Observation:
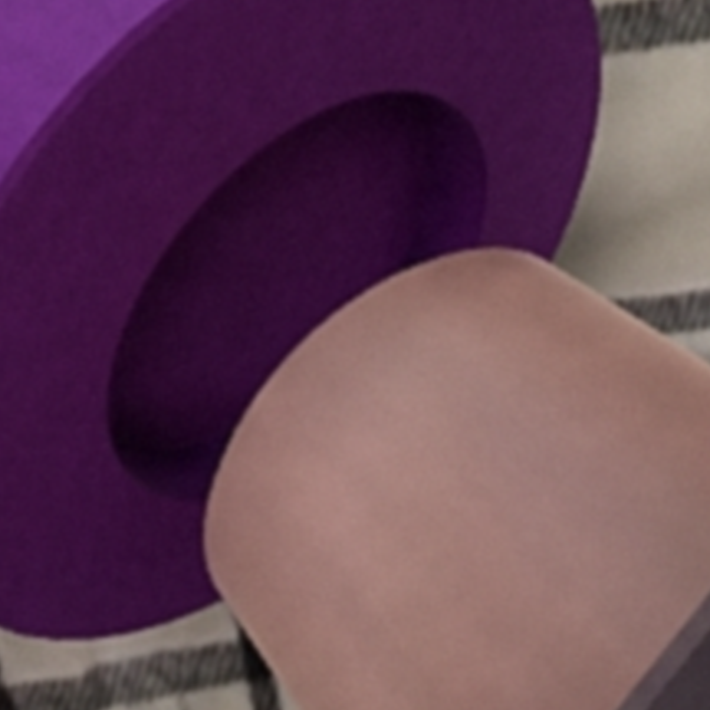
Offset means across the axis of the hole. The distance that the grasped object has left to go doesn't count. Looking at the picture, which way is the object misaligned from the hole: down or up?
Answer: Down
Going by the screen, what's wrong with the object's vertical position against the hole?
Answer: It's low
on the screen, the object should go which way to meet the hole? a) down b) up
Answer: b
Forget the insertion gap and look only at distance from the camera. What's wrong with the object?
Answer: Too far from the camera.
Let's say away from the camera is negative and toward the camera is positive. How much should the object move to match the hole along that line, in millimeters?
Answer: +4.9 mm
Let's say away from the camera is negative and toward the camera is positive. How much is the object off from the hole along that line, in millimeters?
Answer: -4.9 mm
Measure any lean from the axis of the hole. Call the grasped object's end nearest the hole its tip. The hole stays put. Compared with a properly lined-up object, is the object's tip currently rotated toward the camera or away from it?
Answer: The tip is rotated 8° away from the camera.
